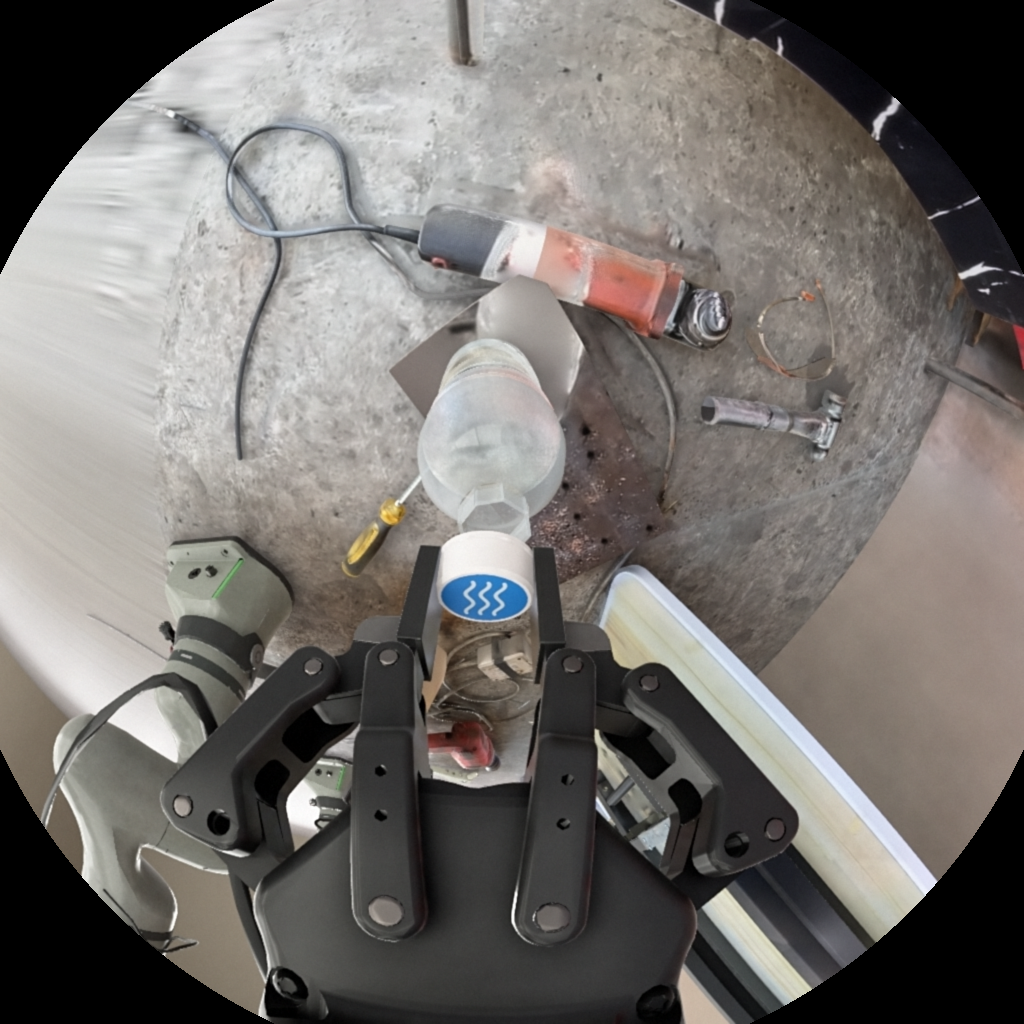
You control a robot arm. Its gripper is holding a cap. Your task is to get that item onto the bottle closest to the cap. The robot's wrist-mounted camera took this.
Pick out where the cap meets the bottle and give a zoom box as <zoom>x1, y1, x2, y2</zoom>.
<zoom>400, 460, 570, 630</zoom>
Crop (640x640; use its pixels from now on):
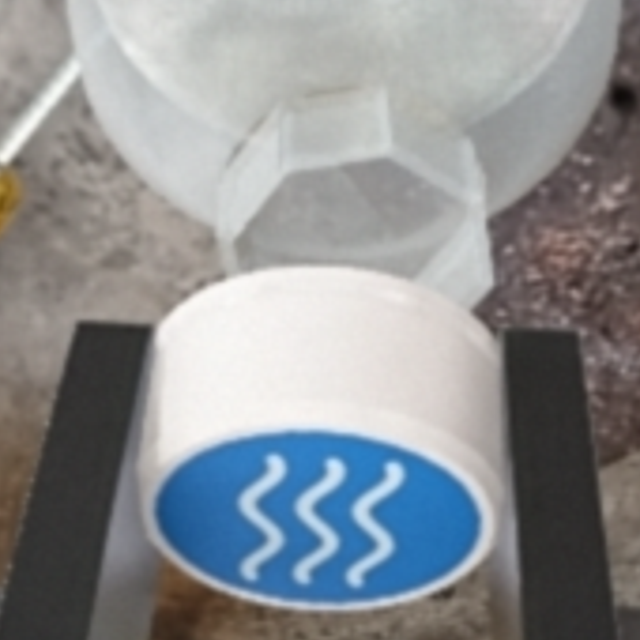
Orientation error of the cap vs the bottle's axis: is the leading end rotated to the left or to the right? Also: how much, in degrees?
Right, 4°
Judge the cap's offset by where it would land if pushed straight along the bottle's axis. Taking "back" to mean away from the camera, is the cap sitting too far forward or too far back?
too far back
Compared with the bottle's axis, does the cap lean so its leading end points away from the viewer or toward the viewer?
Toward
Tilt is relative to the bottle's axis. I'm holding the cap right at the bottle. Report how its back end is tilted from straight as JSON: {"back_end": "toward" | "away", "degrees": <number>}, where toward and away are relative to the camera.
{"back_end": "away", "degrees": 11}
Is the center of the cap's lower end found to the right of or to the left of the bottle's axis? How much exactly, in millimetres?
Left, 3 mm
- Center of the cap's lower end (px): (327, 389)
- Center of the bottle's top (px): (356, 261)
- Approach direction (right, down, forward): [-0.07, -0.55, 0.83]
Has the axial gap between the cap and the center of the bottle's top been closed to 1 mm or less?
No
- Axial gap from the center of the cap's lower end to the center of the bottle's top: 13 mm
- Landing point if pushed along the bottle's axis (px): (324, 298)
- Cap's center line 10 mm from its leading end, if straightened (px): (329, 469)
